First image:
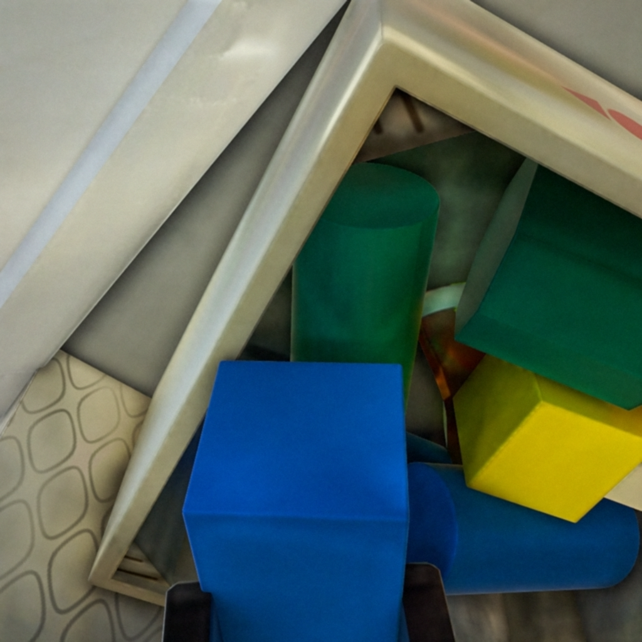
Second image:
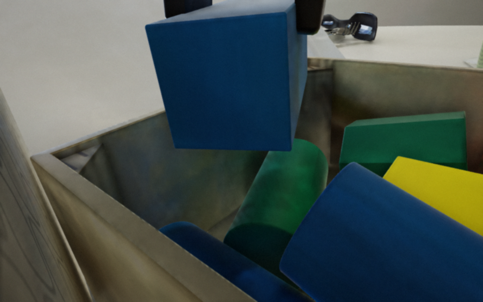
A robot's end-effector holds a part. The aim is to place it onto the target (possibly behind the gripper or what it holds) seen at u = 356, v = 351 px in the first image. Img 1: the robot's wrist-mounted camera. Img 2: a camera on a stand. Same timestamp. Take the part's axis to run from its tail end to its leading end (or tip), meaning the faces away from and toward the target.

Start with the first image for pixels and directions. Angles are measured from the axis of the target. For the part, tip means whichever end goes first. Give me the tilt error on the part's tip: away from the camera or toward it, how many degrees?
Toward the camera, 2°
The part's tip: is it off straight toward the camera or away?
Toward, by 2°.
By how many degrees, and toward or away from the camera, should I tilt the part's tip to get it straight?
2 degrees, away from the camera.
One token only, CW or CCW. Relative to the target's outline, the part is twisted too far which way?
CCW
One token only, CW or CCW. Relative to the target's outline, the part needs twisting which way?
CW
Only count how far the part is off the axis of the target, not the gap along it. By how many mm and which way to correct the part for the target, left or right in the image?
7 mm right
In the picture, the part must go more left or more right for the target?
More right
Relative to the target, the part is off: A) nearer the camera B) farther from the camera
B
